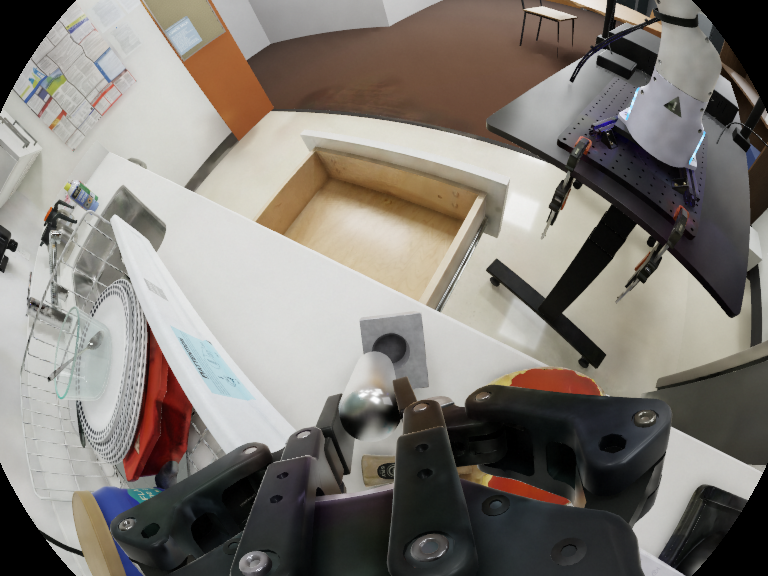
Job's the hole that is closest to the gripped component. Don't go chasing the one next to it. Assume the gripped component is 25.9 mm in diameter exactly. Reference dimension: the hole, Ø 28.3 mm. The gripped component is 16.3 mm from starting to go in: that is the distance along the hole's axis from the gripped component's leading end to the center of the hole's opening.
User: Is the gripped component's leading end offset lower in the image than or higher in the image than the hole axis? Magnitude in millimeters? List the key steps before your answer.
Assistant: Leading end at (374, 369), hole at (390, 352)
Gap along the axis ≈ 16.3 mm
Pushed straight in, it lands at (374, 364)
Its miss has a component of 12.2 px toward the bottom of the picture
Scale that way ≈ 1.31 px/mm
Offset = 12.2 / 1.31 = 9.3 mm
=> Lower, 9.3 mm
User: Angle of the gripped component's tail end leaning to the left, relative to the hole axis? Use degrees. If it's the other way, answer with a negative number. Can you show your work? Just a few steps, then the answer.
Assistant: Leading end at (374, 369)
50 mm back along its center line: (372, 389)
If it were straight, that would be at (375, 391)
The difference has a component of 2.6 px to the left
At about 1.93 px/mm, that's 2.6 / 1.93 = 1.3 mm
Its tail end leans asin(1.3 / 50) = 1° that way, so its leading end points to the right
=> 1
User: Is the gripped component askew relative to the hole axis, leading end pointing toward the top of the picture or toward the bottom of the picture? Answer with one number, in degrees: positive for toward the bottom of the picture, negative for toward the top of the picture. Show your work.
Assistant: Leading end at (374, 369)
50 mm back along its center line: (372, 389)
If it were straight, that would be at (375, 391)
The difference has a component of 1.9 px toward the top of the picture
At about 1.8 px/mm, that's 1.9 / 1.8 = 1.1 mm
Its tail end leans asin(1.1 / 50) = 1° that way, so its leading end points toward the bottom of the picture
=> 1
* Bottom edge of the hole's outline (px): (390, 370)
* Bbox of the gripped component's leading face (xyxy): [356, 351, 393, 387]
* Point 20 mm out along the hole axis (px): (392, 357)
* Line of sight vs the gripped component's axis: 12°
